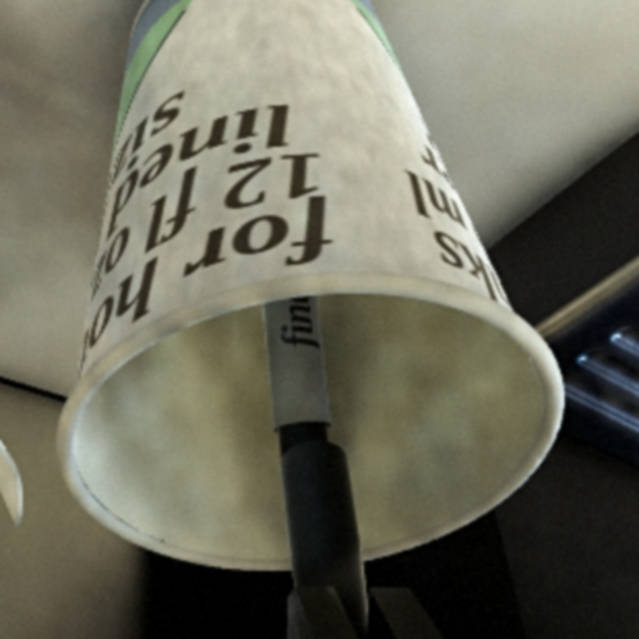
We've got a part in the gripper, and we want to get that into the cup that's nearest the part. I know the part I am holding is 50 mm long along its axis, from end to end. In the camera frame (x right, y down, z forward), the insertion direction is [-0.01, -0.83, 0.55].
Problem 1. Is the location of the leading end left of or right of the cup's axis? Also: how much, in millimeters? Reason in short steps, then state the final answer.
Leading end at (313, 463), cup at (303, 455)
Gap along the axis ≈ 1.5 mm
Pushed straight in, it lands at (312, 456)
Its miss has a component of 8.7 px right
Scale that way ≈ 5.65 px/mm
Offset = 8.7 / 5.65 = 1.5 mm
Answer: 1.5 mm right
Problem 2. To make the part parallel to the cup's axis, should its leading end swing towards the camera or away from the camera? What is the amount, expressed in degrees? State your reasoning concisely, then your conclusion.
If it were straight, the part would be seen about 57° from end-on
It's seen about 48° from end-on
Its rear end leans 57 - 48 = 9° towards the camera, so its leading end points away from the camera
Answer: 9 degrees towards
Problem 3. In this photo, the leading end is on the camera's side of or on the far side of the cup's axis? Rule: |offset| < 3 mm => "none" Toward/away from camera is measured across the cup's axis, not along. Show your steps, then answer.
Leading end at (313, 463), cup at (303, 455)
Gap along the axis ≈ 1.5 mm
Pushed straight in, it lands at (312, 456)
Its miss has a component of 1.9 px away from the camera
Scale that way ≈ 3.08 px/mm
Offset = 1.9 / 3.08 = 0.6 mm
Answer: none
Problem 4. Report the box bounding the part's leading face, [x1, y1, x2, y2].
[279, 440, 347, 484]
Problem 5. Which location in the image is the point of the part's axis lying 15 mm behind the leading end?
(322, 528)
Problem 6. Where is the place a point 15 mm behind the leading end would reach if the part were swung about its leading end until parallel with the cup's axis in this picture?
(323, 535)
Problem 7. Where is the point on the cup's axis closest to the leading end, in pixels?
(304, 462)
